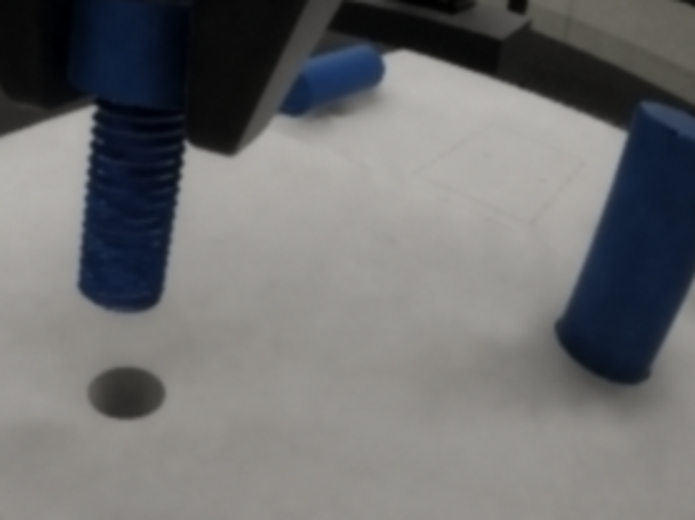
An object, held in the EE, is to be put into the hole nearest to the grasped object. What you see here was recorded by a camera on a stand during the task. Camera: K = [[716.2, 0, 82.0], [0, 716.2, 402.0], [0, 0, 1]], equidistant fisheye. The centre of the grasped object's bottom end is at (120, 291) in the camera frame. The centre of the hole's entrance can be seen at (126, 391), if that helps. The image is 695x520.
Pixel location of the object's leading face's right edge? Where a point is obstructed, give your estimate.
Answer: (163, 295)

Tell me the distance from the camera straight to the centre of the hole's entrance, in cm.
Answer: 8.3 cm

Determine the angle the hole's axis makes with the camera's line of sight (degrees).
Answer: 48 degrees

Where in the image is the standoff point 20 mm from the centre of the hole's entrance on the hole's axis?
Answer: (126, 241)

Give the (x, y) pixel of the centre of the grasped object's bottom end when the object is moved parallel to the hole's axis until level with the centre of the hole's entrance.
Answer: (120, 420)

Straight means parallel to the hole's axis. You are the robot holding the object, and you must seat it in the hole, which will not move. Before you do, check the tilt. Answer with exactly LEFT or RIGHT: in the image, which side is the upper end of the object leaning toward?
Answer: RIGHT

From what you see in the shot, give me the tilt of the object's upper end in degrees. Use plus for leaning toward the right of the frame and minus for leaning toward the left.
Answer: 6°

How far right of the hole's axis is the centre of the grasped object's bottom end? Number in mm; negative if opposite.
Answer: -1

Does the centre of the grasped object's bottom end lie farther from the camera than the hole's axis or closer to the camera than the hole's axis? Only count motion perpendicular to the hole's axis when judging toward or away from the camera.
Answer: closer

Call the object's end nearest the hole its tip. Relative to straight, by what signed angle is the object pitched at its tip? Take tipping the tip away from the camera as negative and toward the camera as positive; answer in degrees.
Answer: +2°

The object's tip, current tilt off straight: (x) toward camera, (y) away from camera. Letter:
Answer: x
